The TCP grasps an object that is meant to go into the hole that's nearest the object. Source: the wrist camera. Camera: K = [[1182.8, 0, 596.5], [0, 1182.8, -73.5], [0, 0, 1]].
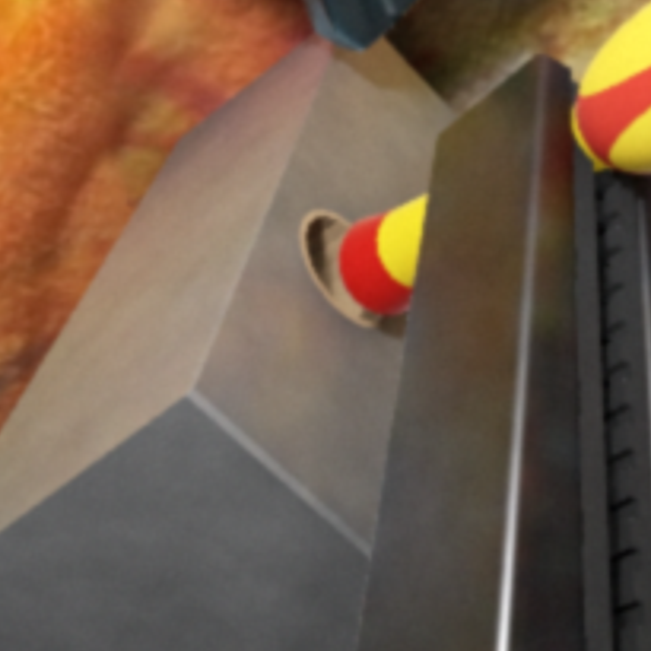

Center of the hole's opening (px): (347, 267)
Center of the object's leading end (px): (376, 269)
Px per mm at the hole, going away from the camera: 3.6
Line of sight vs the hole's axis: 61.9°
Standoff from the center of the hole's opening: 4.5 mm
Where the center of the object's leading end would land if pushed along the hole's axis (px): (350, 287)
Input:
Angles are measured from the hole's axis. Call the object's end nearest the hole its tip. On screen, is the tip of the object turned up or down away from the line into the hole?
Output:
up
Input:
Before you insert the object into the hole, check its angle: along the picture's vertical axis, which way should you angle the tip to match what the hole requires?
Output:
Down
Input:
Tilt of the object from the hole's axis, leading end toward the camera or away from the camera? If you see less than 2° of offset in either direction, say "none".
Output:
Away
